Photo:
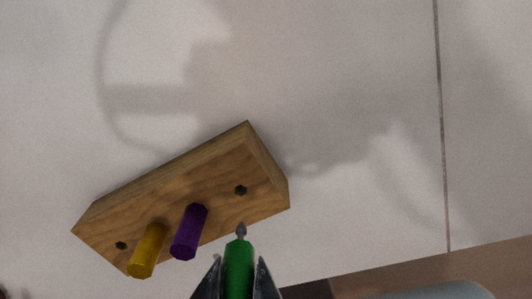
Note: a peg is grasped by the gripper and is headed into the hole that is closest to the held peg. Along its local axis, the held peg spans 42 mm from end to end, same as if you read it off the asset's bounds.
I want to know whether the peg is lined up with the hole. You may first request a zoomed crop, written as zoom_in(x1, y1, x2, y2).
zoom_in(190, 160, 320, 290)
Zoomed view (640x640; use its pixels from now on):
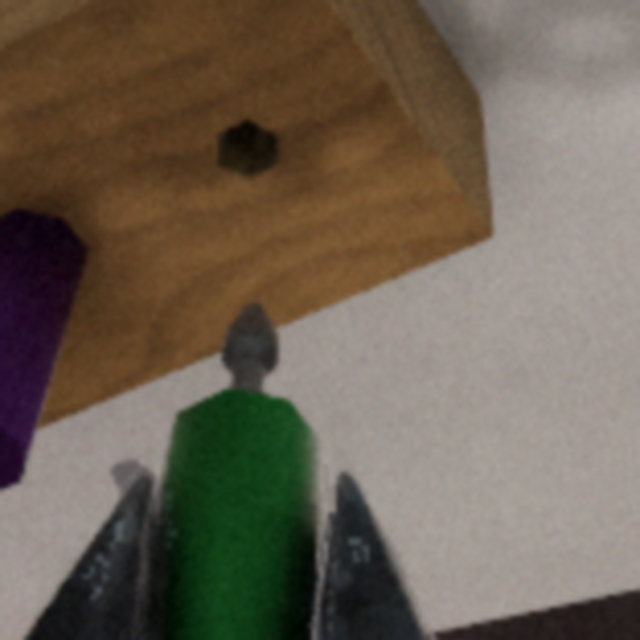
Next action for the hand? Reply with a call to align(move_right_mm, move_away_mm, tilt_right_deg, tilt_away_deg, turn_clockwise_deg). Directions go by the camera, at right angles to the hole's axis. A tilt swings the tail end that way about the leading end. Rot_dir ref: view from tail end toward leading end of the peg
align(-2.3, -0.3, -1, 6, 0)
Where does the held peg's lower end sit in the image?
(254, 308)
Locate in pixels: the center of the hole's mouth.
(247, 150)
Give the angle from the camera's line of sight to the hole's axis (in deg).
39
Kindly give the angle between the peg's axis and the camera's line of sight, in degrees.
39
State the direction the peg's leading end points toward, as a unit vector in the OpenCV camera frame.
[-0.02, -0.42, 0.91]
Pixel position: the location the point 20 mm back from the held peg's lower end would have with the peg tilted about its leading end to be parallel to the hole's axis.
(233, 504)
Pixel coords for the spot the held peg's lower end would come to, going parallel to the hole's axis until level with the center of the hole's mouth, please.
(270, 155)
